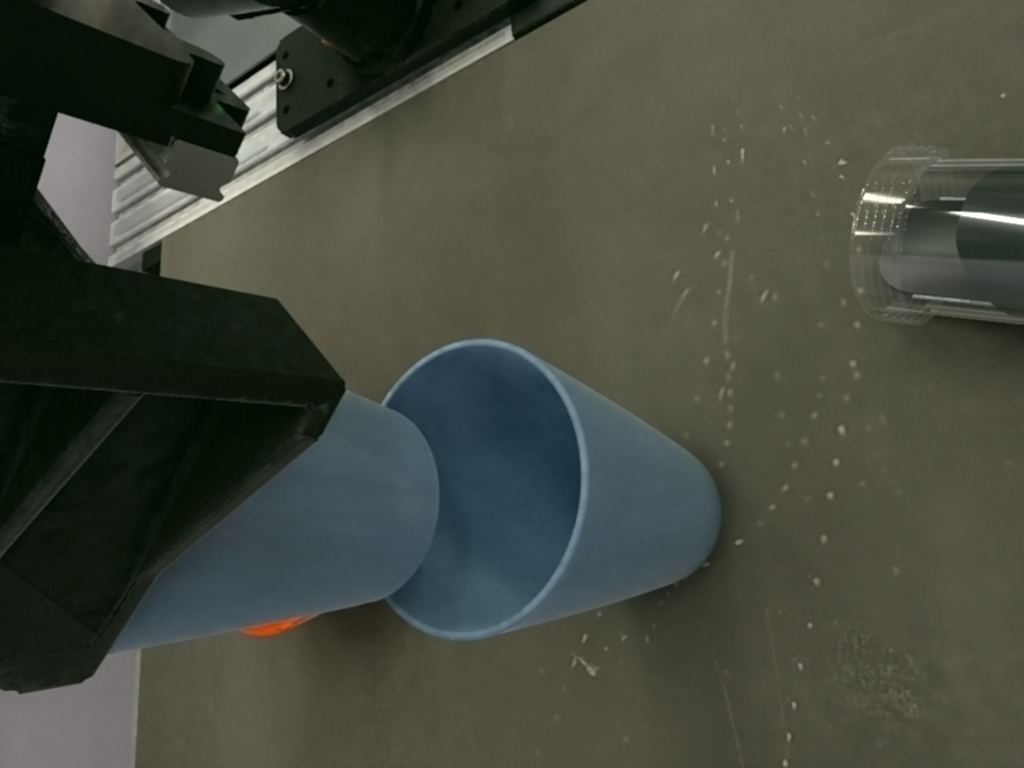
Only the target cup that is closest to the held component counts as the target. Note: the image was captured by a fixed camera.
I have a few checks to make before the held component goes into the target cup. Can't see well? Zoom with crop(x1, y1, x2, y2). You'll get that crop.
crop(140, 120, 730, 710)
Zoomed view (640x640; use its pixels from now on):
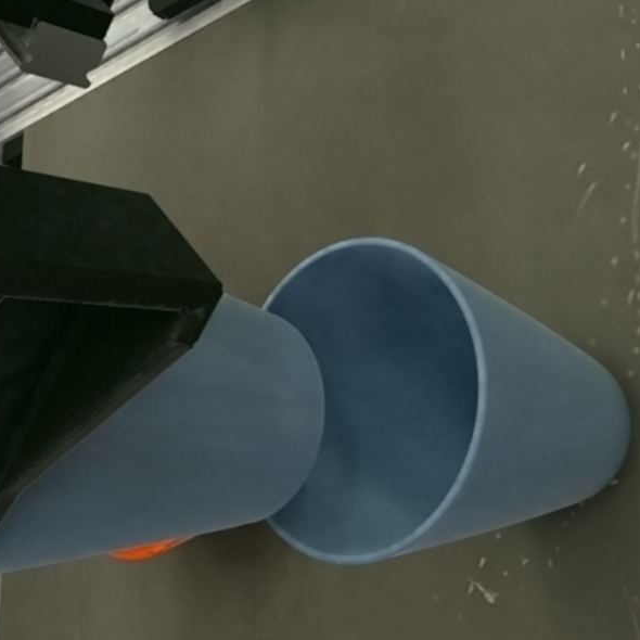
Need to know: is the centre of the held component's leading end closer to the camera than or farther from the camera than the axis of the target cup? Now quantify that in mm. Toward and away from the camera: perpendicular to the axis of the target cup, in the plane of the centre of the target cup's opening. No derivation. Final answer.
20.4 mm farther
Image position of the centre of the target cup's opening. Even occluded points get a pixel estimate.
(345, 395)
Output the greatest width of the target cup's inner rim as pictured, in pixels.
309
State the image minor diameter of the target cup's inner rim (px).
237
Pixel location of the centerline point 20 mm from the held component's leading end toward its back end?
(187, 409)
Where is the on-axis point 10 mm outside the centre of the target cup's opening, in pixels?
(320, 391)
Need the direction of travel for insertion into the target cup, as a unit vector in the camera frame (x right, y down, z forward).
[0.59, 0.19, 0.79]
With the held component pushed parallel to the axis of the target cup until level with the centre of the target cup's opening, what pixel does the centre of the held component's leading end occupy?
(285, 419)
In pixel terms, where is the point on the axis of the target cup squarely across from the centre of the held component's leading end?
(306, 389)
